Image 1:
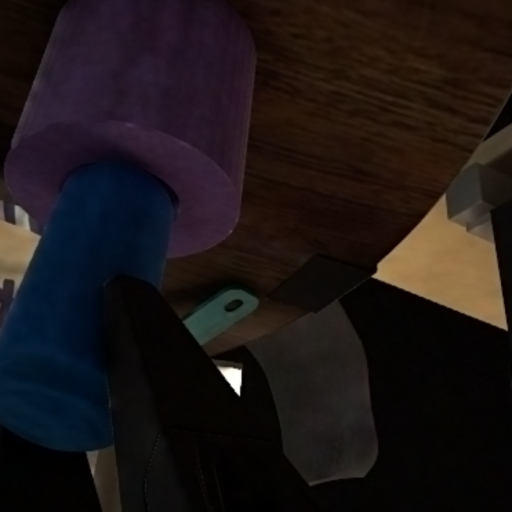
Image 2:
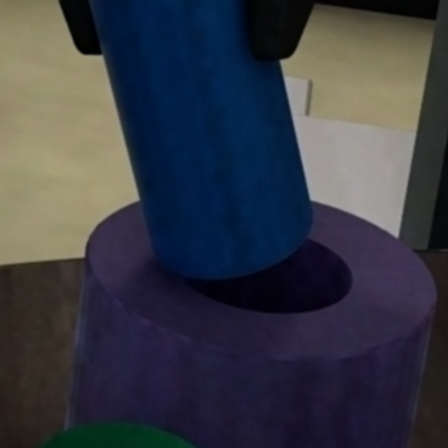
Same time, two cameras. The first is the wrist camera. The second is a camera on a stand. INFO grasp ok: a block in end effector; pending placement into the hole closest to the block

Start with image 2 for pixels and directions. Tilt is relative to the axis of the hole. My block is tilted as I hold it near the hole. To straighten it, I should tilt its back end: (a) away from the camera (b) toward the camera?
a
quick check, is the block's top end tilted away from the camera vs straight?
no
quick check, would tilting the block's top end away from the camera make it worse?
no
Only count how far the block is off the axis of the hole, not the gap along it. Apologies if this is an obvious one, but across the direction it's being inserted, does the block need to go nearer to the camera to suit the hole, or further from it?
further
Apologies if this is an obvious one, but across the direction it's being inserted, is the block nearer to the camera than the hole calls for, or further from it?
nearer
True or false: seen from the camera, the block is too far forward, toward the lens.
True
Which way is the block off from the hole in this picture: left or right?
left
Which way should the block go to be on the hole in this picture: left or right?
right
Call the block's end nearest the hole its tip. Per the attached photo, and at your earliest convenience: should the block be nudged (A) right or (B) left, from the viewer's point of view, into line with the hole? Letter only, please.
A
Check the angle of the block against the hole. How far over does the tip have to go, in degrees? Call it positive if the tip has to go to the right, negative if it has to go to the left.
-18°
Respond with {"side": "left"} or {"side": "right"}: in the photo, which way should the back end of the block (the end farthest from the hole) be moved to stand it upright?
{"side": "right"}
